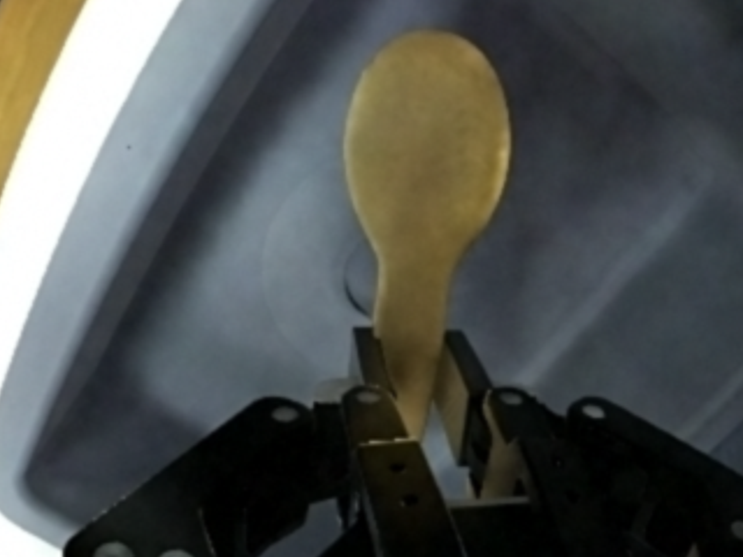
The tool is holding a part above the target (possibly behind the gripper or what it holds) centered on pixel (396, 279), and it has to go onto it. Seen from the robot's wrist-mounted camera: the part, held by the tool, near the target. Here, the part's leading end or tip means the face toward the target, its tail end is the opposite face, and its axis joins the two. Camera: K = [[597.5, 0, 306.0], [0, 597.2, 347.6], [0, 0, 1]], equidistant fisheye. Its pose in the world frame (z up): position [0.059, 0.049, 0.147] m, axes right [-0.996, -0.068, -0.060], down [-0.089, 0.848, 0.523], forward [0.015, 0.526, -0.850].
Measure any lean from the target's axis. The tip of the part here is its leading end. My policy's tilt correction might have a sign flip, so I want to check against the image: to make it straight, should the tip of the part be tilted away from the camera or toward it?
The tip should be tilted toward the camera.

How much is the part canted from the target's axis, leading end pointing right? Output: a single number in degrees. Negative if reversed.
-1.2

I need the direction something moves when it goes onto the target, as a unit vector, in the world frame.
[0.00, 0.00, -1.00]

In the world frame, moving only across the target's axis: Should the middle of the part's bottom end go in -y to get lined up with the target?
No

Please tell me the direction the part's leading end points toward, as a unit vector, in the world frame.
[0.01, 0.04, -1.00]

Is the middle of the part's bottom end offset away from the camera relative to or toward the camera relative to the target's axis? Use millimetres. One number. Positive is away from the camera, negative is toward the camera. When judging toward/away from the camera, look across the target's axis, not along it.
-7.0

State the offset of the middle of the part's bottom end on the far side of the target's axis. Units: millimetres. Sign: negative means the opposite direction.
-7.0

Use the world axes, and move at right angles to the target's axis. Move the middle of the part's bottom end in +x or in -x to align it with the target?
-x
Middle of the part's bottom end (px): [403, 328]
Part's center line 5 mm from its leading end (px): [404, 336]
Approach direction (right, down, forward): [0.06, -0.52, 0.85]
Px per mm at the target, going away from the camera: 2.6
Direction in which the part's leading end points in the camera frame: [0.05, -0.49, 0.87]
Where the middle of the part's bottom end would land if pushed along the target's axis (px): [392, 262]
